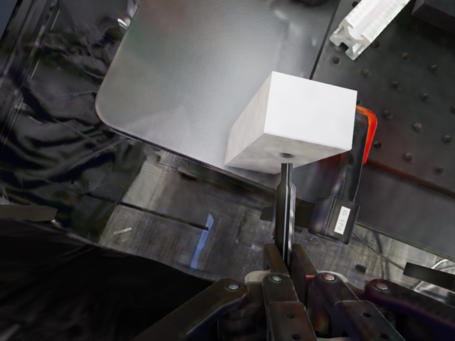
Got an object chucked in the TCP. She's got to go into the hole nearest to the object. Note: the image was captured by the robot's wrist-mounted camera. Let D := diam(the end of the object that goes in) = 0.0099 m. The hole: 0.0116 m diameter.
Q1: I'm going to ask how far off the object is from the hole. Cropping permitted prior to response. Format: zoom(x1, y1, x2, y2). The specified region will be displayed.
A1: zoom(240, 130, 340, 230)
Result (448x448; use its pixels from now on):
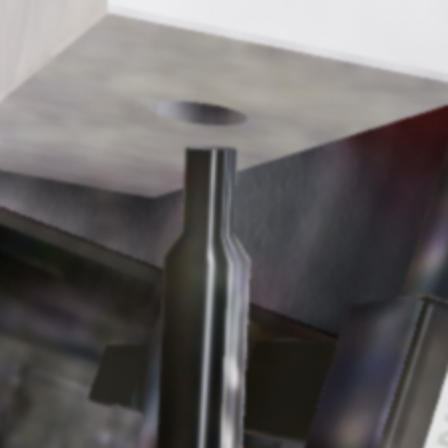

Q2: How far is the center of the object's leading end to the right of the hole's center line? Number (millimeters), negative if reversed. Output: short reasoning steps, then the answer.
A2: Leading end at (211, 148), hole at (198, 113)
Gap along the axis ≈ 4.0 mm
Pushed straight in, it lands at (215, 114)
Its miss has a component of 17.4 px to the right
Scale that way ≈ 8.63 px/mm
Offset = 17.4 / 8.63 = 2.0 mm
Answer: +2.0

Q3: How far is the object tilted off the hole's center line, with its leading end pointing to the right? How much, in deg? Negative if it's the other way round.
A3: -5

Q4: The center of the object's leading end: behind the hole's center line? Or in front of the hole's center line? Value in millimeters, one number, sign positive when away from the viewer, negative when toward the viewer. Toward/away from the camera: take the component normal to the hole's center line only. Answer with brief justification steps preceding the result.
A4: Leading end at (211, 148), hole at (198, 113)
Gap along the axis ≈ 4.0 mm
Pushed straight in, it lands at (215, 114)
Its miss has a component of 0.8 px toward the viewer
Scale that way ≈ 1.84 px/mm
Offset = 0.8 / 1.84 = 0.4 mm
Answer: -0.4

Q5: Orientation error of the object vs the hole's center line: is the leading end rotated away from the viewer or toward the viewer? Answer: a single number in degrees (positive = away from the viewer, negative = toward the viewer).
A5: -15

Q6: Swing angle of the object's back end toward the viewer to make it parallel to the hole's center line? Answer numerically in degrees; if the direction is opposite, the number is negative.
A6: +15

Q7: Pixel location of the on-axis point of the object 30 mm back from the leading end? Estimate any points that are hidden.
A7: (200, 398)

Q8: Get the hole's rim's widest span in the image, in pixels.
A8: 100 px

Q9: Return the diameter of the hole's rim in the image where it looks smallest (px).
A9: 21 px

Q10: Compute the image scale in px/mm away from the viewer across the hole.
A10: 1.8

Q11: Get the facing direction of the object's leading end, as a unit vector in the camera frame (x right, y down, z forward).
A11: [0.02, -0.99, -0.10]
